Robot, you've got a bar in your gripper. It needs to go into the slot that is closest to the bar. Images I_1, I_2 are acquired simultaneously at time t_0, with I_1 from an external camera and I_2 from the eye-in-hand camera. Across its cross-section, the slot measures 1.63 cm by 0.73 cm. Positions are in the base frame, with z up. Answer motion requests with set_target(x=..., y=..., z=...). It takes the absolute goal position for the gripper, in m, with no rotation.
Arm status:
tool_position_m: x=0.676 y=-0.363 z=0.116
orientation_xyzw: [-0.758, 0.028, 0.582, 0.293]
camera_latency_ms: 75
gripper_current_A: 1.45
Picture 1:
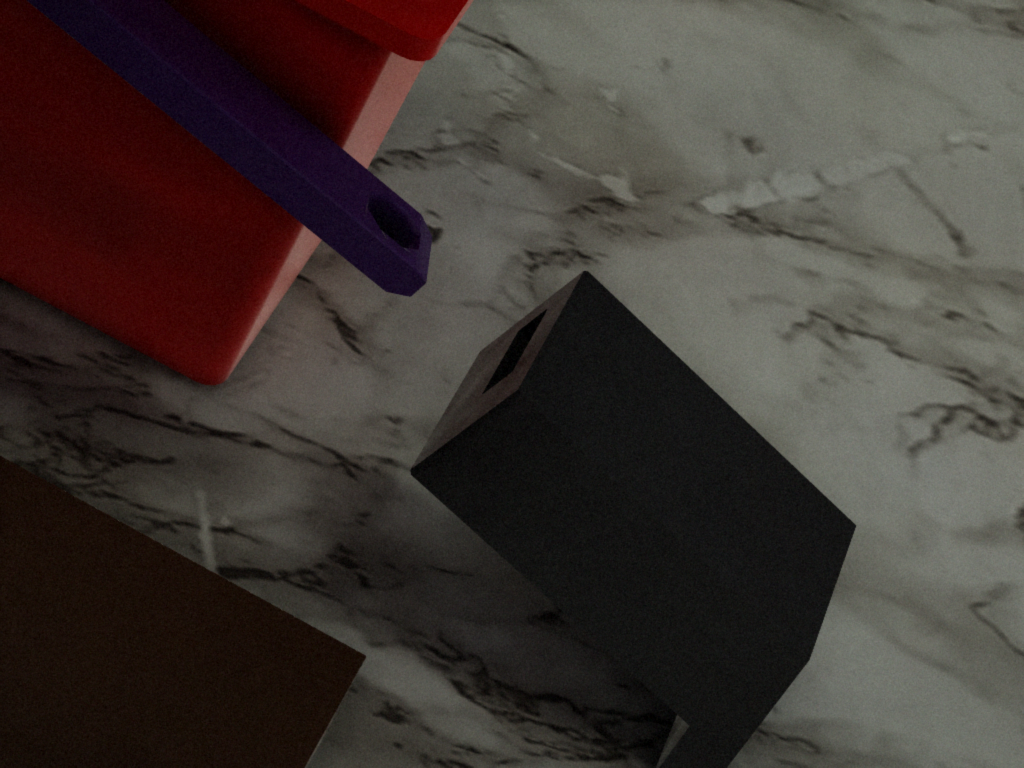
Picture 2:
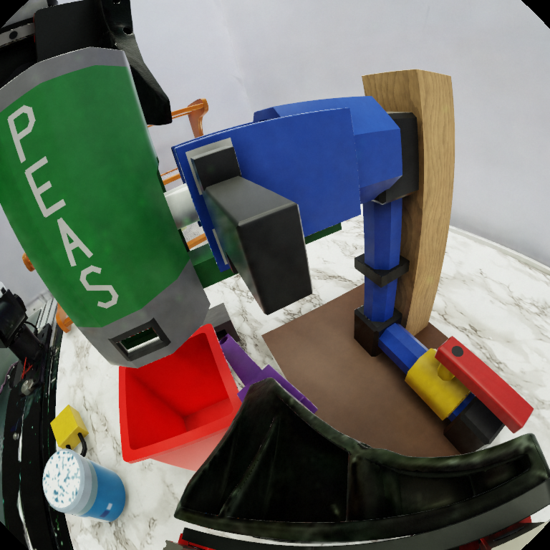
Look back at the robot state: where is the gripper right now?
x=0.676 y=-0.363 z=0.116
